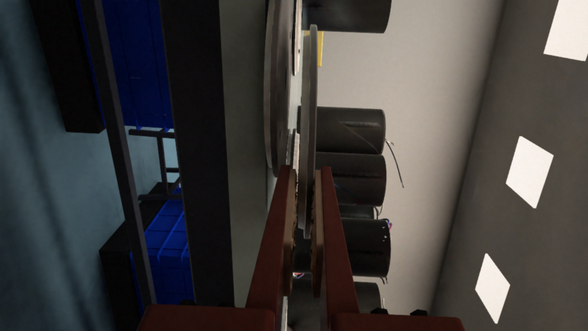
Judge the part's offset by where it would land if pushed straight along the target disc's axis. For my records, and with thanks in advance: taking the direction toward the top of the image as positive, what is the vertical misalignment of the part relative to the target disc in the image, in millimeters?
-24.9 mm
